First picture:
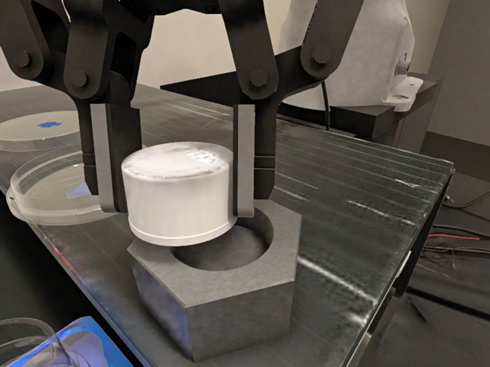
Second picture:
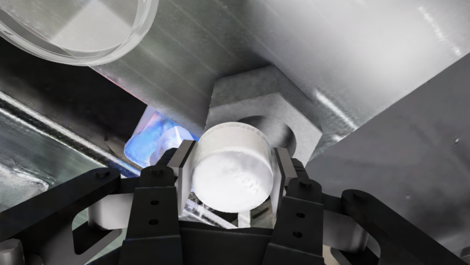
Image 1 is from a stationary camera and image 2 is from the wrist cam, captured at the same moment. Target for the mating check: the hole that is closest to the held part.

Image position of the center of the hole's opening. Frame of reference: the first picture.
x=220, y=230

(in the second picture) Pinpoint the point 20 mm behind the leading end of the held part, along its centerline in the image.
x=232, y=179

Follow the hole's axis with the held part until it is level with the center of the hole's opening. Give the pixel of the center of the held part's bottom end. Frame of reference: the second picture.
x=234, y=145

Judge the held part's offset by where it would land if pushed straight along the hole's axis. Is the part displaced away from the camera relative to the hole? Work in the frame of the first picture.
Yes

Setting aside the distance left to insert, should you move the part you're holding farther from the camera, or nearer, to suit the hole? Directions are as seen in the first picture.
Nearer

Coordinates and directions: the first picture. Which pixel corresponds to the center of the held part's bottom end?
x=186, y=214

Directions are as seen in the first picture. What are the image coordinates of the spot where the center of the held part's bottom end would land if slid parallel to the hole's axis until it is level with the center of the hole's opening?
x=188, y=229

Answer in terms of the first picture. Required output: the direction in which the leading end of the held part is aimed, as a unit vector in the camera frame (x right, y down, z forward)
[0.00, 0.91, 0.42]

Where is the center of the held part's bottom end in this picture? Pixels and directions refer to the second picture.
x=234, y=154

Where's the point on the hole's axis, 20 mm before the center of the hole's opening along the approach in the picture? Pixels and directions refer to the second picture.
x=258, y=172

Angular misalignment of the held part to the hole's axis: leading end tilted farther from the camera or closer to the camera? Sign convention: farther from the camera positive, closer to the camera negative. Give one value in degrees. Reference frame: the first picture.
-6

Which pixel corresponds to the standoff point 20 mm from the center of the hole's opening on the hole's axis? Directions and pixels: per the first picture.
x=218, y=187

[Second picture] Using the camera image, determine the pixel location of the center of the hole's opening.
x=258, y=146

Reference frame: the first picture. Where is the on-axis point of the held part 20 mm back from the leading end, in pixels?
x=181, y=165

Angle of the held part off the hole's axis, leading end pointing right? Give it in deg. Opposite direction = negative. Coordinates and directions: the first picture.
-1
